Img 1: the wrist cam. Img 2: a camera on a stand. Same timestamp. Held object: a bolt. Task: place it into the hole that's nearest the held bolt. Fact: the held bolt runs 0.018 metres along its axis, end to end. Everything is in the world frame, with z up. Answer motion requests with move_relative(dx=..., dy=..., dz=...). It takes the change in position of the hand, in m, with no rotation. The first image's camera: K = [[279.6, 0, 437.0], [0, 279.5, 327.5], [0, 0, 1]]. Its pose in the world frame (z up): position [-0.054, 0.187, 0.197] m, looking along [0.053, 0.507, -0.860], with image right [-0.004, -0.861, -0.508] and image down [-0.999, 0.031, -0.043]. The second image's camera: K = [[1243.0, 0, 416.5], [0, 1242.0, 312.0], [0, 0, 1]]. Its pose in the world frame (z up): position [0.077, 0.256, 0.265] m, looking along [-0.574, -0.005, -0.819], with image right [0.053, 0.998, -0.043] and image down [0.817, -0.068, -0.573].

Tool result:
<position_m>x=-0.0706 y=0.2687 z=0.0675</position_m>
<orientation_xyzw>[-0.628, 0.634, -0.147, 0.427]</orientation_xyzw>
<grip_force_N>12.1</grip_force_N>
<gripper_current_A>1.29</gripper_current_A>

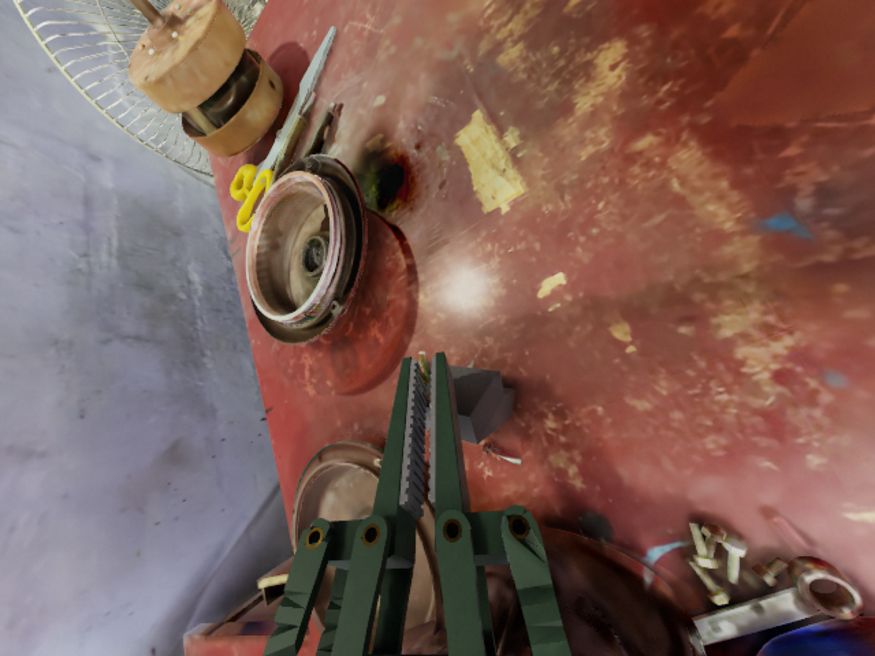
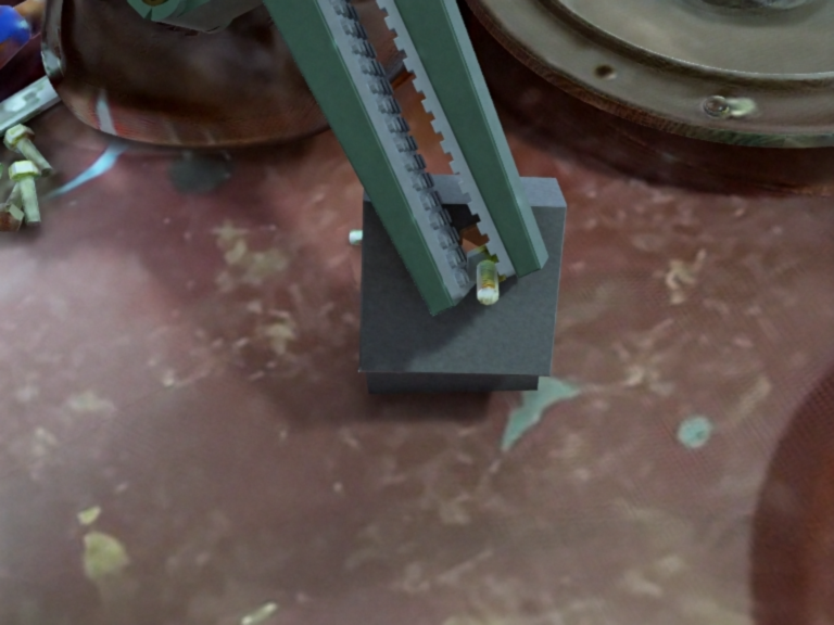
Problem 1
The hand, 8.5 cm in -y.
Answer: move_relative(dx=0.0000, dy=-0.0850, dz=0.0000)
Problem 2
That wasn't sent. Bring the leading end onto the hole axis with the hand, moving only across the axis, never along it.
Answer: move_relative(dx=0.0008, dy=0.0006, dz=-0.0013)
